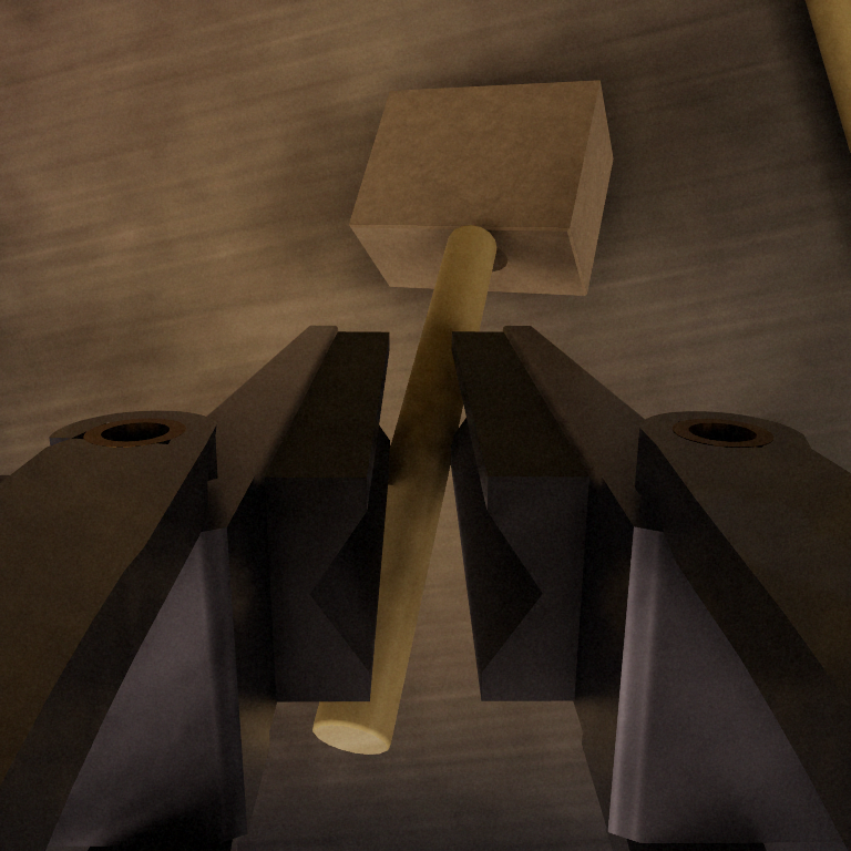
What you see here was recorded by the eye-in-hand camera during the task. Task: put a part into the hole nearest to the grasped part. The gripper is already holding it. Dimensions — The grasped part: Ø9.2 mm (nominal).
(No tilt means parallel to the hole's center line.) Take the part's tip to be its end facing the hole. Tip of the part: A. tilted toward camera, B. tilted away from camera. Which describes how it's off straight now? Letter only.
B

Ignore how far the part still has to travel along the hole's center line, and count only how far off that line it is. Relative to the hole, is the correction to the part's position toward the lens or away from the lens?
Away from the lens

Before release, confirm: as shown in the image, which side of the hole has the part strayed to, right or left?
Left

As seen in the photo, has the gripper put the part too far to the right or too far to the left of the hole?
It has put it too far to the left.
